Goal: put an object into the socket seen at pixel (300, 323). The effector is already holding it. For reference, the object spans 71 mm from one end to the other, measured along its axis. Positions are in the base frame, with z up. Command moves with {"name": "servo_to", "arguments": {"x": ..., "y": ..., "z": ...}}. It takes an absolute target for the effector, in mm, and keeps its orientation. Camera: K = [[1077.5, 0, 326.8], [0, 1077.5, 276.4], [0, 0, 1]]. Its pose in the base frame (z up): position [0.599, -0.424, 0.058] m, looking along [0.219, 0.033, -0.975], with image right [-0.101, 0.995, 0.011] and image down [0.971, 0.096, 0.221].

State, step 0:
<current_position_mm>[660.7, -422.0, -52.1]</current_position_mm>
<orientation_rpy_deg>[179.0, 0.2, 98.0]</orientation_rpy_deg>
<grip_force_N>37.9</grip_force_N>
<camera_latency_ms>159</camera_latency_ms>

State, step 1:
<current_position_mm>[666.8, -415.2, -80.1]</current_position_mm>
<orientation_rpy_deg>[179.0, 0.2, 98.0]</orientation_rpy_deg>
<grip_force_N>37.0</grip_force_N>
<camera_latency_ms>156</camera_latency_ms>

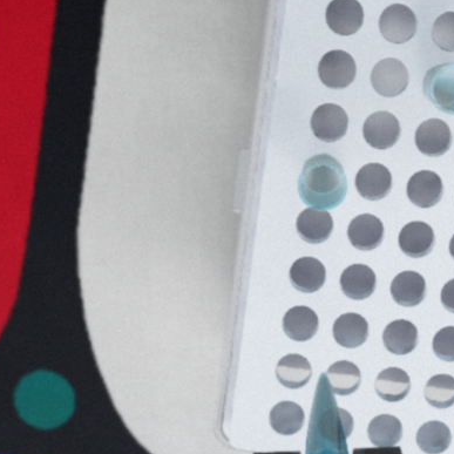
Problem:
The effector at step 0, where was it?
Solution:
[660.7, -422.0, -52.1]

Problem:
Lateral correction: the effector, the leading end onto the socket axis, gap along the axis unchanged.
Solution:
{"name": "servo_to", "arguments": {"x": 659.8, "y": -420.6, "z": -80.1}}

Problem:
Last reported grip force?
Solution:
37.0 N
